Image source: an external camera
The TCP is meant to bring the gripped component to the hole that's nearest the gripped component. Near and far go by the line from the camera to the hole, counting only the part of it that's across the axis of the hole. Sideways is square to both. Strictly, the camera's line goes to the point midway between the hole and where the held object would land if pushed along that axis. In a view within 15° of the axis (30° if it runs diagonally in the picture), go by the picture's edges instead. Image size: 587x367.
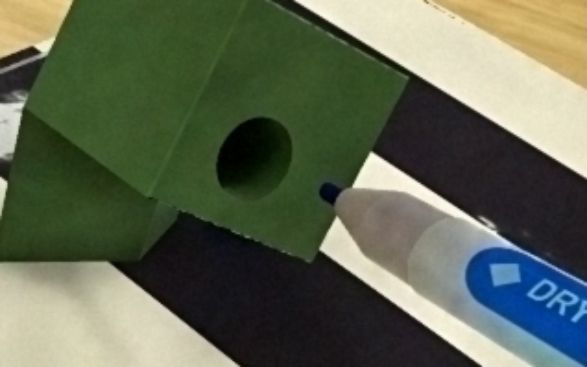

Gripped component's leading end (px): (323, 189)
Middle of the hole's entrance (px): (254, 159)
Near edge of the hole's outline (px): (223, 141)
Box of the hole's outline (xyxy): [216, 116, 292, 201]
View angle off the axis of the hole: 37 degrees
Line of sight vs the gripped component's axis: 42 degrees
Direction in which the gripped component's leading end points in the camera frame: [-0.42, -0.37, 0.83]
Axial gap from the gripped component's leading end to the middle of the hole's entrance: 4.1 mm
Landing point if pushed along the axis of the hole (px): (305, 178)
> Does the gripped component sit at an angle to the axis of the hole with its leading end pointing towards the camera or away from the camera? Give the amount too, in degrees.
Towards, 1 degree
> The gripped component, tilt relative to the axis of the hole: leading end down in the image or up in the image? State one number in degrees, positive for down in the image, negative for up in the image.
0
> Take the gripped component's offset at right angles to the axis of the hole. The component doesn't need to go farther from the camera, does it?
No, it doesn't.
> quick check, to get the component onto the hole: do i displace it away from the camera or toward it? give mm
toward the camera, 8.4 mm
